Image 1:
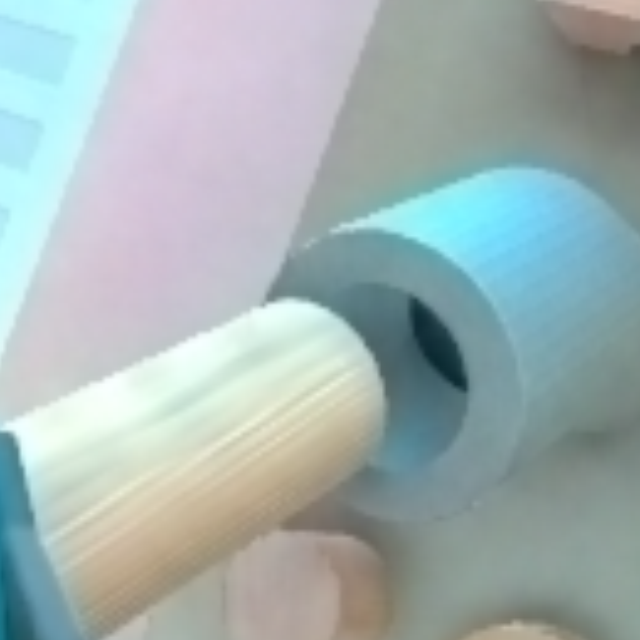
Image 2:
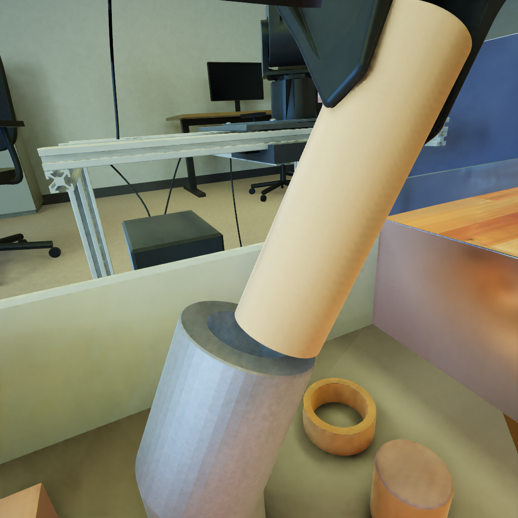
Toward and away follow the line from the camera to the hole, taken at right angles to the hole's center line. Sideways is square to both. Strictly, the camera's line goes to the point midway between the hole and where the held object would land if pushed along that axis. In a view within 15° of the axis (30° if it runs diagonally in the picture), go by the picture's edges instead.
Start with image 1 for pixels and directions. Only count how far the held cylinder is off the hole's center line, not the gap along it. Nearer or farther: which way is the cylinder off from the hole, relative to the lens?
Farther
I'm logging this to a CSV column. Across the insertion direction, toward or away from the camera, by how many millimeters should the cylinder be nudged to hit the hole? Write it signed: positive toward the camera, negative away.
9
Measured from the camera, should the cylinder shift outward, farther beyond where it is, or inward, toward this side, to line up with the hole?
Inward
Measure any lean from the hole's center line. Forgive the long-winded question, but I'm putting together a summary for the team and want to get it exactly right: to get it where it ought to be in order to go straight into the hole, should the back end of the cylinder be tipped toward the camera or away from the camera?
Toward
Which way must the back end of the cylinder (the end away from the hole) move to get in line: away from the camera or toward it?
Toward it
